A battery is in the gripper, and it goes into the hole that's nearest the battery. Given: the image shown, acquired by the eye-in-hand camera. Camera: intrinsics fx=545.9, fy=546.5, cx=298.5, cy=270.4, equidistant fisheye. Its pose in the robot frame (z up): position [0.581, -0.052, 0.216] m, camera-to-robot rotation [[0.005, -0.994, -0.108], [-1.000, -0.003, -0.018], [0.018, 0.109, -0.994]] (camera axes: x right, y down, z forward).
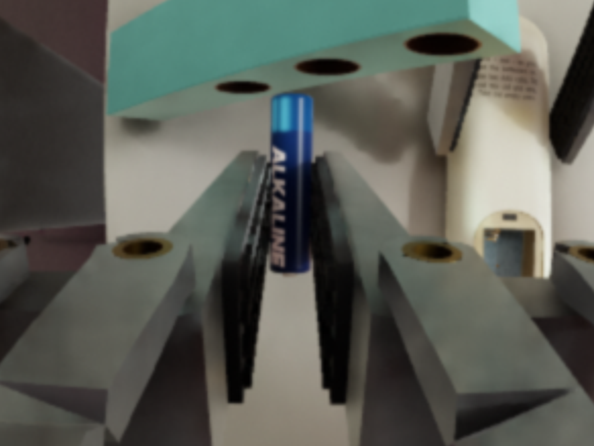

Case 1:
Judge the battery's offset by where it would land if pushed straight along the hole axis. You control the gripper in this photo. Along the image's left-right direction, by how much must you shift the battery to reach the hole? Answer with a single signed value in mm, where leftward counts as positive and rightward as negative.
-9 mm

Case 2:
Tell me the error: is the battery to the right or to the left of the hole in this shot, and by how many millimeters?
To the left, 9 millimeters

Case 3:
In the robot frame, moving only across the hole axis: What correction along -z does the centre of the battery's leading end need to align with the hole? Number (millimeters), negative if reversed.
3

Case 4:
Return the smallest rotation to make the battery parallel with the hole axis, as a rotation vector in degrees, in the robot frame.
[0, 1, 0]

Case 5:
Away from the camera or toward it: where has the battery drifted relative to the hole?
Toward it

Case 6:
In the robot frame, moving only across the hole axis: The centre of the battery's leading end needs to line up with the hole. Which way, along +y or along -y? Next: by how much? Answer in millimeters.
-y, 9 mm

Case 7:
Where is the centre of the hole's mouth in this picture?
x=327, y=67

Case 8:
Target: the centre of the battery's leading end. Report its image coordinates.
x=292, y=96

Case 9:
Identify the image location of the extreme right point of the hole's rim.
x=359, y=68

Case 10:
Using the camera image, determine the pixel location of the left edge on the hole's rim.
x=296, y=67

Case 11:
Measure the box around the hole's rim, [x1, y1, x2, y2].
[296, 58, 359, 75]

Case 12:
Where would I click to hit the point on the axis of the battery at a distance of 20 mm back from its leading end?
x=291, y=177

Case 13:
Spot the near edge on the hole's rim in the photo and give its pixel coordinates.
x=328, y=58

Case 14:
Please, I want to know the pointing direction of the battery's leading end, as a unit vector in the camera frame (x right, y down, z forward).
[0.01, -0.99, -0.12]

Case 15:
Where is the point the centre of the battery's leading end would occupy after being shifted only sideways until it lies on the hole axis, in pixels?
x=327, y=99

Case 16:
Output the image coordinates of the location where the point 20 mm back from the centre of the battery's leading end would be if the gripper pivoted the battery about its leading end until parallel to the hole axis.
x=291, y=176

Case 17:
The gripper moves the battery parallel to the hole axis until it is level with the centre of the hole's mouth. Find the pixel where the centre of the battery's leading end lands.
x=292, y=64
